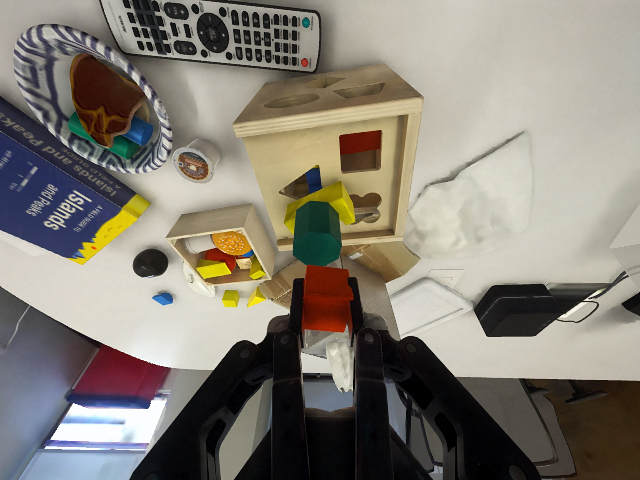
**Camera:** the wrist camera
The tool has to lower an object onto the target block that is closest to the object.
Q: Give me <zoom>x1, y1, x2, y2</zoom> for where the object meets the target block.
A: <zoom>280, 200, 420, 340</zoom>
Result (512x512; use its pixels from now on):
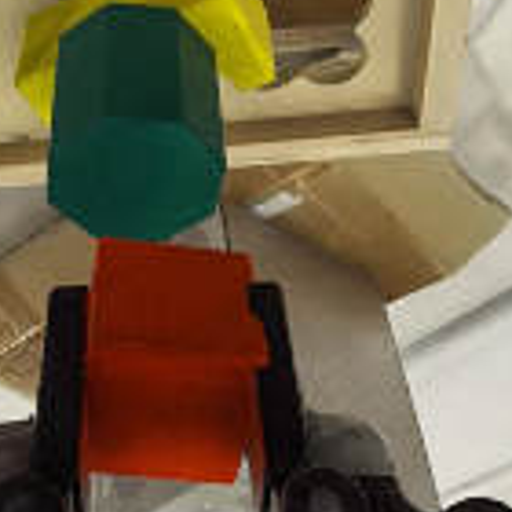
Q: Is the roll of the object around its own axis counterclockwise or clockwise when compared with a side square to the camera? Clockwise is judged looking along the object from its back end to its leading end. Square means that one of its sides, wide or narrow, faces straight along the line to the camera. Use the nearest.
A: clockwise
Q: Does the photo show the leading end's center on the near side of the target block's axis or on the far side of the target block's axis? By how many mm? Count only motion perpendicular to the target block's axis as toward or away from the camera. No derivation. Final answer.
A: 2 mm to the far side
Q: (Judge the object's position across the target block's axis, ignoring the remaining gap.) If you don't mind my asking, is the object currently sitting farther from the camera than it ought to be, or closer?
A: farther
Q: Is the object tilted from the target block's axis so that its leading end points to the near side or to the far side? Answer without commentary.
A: far side
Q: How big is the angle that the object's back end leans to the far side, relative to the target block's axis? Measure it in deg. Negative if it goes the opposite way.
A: -13.8
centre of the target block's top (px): (134, 186)
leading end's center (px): (163, 304)
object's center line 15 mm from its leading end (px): (165, 360)
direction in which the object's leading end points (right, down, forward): [-0.01, -0.50, 0.86]
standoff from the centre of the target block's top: 29 mm
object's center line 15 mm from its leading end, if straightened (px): (163, 373)
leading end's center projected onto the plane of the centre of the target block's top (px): (162, 193)
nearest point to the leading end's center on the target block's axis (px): (131, 297)
